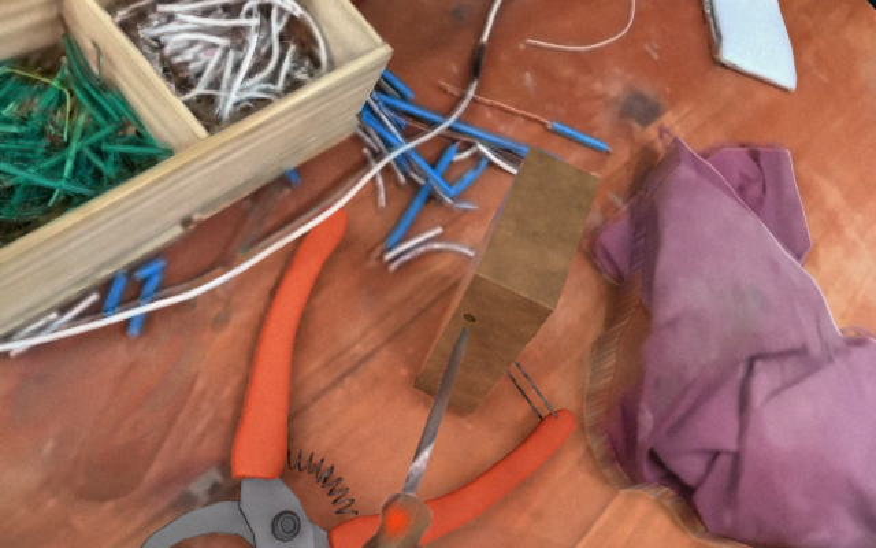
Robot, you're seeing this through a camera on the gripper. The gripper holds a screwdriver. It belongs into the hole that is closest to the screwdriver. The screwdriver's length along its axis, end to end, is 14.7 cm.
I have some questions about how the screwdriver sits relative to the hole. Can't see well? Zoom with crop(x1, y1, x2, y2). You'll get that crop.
crop(390, 300, 530, 440)
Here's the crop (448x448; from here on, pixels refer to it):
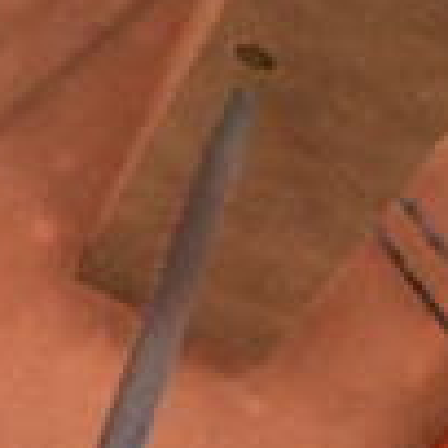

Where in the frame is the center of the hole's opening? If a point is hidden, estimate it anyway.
(254, 58)

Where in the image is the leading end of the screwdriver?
(242, 94)

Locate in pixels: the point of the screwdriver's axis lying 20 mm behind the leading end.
(193, 240)

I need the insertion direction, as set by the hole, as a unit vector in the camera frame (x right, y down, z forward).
[0.36, -0.76, 0.55]

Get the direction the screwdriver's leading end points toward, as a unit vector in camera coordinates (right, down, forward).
[0.27, -0.69, 0.67]

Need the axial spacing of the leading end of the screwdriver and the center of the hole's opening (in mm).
6.9

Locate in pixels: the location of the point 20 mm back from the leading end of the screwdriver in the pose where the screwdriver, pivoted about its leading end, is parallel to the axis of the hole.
(176, 250)

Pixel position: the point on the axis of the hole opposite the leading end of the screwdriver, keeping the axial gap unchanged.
(233, 108)

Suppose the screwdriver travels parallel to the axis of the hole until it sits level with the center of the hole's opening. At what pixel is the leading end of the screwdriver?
(264, 44)

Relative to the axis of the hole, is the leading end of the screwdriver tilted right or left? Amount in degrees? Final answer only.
3° left

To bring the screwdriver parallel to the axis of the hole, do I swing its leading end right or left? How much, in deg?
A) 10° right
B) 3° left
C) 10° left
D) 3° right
D

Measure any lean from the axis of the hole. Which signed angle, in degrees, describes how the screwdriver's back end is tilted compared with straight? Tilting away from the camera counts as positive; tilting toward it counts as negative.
-9°

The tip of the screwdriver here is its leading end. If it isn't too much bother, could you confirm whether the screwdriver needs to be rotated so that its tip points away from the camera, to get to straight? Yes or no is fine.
No

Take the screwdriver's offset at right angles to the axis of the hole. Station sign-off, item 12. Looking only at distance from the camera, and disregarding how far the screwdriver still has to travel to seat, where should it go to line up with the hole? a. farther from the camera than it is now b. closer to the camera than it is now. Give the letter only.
a

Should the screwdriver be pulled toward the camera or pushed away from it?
pushed

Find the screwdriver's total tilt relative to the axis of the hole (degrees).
9
